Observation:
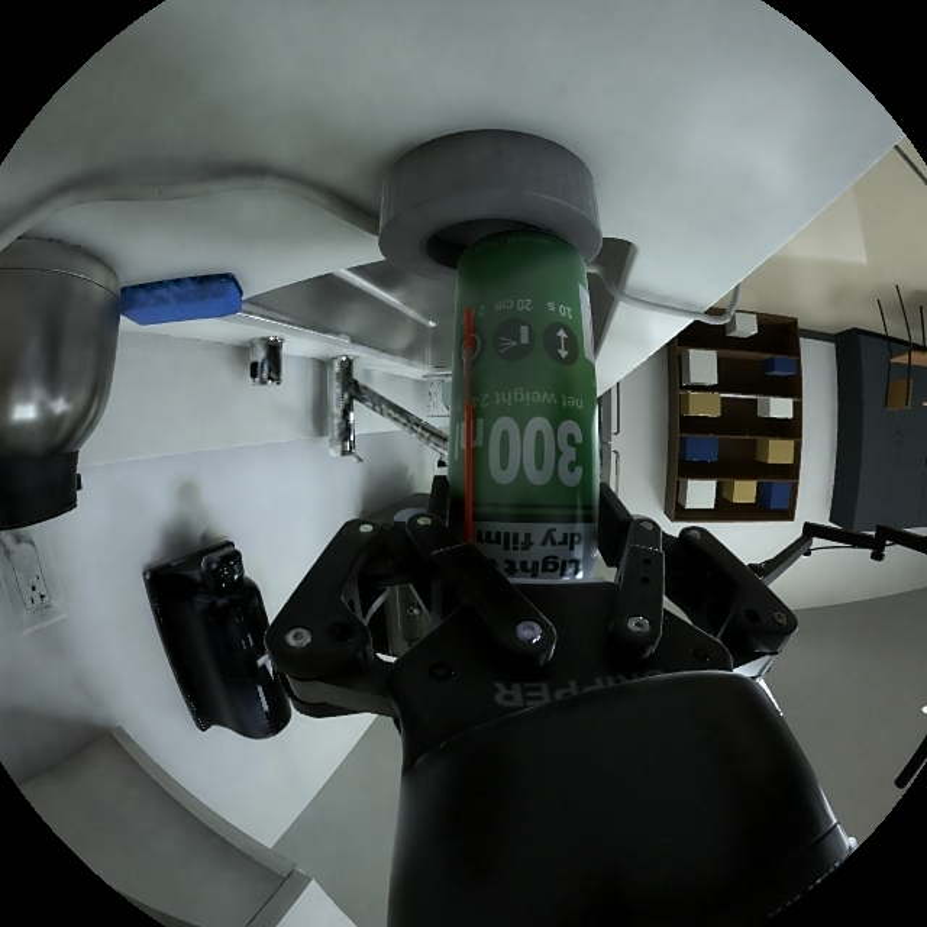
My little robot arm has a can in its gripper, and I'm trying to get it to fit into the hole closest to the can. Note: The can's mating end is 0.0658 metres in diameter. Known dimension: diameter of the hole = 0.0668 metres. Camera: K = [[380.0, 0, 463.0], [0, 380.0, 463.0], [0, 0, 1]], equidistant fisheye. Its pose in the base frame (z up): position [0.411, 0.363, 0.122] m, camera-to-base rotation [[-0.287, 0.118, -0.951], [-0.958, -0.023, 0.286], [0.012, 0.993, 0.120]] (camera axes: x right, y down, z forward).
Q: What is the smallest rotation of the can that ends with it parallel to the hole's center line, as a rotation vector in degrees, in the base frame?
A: [-1, -14, 0]
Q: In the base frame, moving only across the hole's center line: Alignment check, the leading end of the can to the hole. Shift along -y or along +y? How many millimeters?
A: +y, 14 mm
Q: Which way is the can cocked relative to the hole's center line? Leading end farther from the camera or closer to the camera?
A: farther
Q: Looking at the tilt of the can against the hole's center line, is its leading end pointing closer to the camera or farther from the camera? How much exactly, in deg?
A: farther, 14°
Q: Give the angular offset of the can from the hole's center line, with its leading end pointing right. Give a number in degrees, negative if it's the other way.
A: +1
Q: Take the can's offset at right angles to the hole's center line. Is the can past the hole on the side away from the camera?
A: Yes
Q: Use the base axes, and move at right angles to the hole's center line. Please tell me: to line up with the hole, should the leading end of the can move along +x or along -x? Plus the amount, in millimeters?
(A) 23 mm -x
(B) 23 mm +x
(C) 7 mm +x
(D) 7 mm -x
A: C
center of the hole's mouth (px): (490, 249)
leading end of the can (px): (521, 266)
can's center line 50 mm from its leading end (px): (523, 352)
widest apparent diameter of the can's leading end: 124 px
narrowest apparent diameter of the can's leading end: 72 px
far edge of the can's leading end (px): (520, 298)
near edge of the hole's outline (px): (486, 218)
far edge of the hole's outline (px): (493, 272)
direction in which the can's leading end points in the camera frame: [0.04, -0.99, 0.13]
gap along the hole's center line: 9 mm
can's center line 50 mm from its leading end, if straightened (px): (524, 359)
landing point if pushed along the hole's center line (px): (520, 252)
